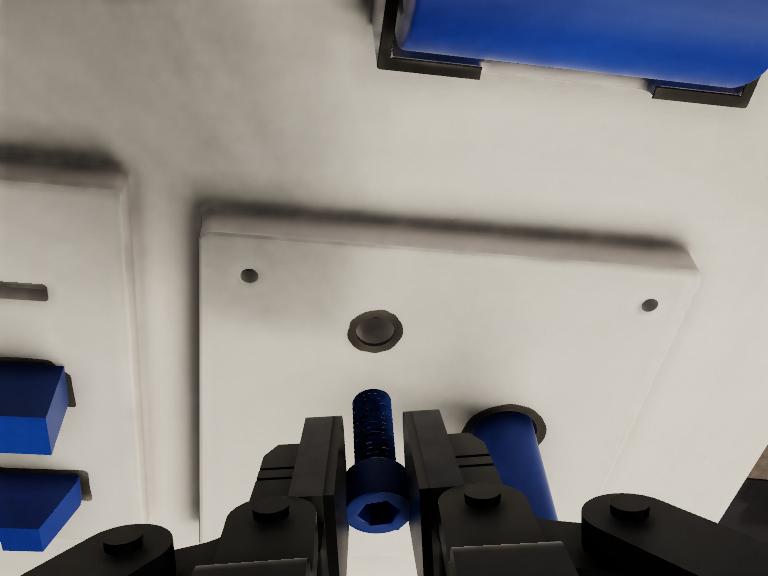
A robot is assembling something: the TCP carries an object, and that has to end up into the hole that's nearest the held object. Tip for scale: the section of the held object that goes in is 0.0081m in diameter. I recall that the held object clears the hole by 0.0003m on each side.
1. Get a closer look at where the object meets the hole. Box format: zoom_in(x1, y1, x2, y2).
zoom_in(220, 296, 500, 576)
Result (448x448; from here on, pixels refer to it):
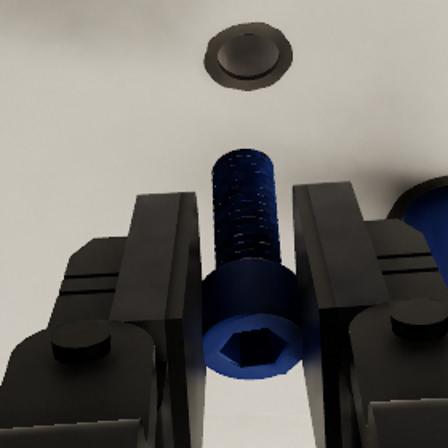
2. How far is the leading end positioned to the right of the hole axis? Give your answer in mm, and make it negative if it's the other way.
-2
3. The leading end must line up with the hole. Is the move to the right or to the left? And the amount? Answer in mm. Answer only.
2 mm right
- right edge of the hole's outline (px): (279, 55)
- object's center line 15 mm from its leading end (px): (248, 257)
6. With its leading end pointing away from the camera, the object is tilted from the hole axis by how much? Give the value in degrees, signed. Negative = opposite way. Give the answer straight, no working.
0
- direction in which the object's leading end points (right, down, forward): [-0.06, -0.62, 0.78]
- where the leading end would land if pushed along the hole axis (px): (236, 66)
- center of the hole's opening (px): (248, 57)
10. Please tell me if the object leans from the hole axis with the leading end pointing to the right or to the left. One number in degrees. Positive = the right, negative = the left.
0
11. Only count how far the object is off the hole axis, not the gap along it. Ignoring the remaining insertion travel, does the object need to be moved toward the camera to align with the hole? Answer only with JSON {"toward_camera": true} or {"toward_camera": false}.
{"toward_camera": true}
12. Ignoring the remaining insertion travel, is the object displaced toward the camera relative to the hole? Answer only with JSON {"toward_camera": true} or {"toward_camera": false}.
{"toward_camera": false}
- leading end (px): (242, 168)
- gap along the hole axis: 20 mm
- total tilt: 0°
